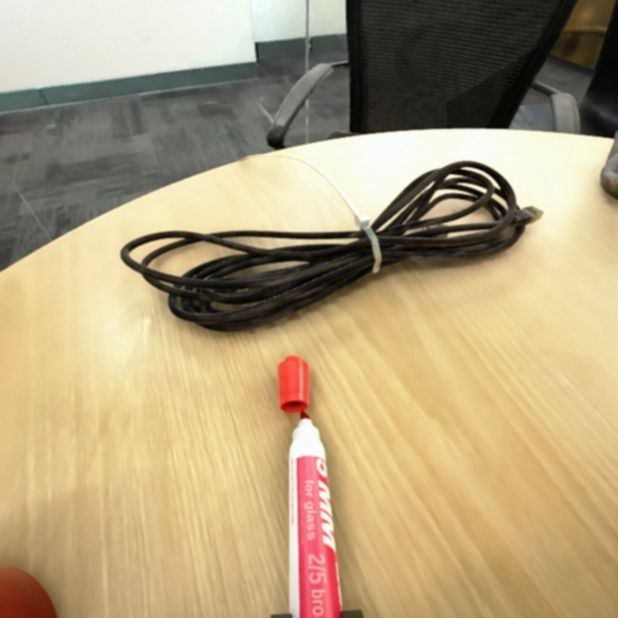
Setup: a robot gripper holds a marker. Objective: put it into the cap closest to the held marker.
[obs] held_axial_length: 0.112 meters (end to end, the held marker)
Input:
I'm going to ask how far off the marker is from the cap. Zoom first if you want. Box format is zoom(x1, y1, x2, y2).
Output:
zoom(240, 370, 340, 470)
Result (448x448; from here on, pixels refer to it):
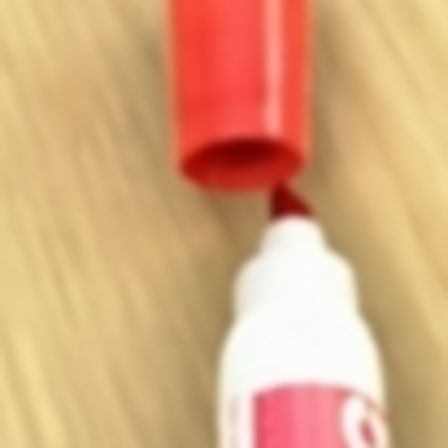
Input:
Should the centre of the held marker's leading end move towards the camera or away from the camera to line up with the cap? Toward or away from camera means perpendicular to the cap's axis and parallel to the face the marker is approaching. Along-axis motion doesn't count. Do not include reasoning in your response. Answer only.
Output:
Towards
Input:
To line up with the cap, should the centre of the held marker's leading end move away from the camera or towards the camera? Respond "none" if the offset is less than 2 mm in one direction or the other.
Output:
Towards
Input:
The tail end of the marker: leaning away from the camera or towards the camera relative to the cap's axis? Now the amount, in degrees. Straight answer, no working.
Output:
Towards, 16°
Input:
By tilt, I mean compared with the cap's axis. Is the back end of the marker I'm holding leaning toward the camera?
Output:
Yes.
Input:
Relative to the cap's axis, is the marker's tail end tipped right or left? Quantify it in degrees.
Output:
0°
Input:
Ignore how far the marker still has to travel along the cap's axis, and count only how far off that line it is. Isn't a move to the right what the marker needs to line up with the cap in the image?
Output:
No
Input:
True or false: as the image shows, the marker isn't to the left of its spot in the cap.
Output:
True
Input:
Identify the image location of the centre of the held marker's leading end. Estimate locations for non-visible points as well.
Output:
[284, 190]
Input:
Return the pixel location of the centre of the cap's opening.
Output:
[241, 164]
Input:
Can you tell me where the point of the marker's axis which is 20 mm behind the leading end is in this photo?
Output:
[291, 337]
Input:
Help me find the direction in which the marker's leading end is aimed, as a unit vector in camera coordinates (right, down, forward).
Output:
[-0.05, -0.54, 0.84]
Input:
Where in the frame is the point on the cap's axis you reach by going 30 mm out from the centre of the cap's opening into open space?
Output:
[246, 433]
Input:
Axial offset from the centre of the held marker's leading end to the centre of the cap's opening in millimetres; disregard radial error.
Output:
2 mm
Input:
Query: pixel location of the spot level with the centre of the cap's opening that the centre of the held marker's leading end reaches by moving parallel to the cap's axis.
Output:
[283, 175]
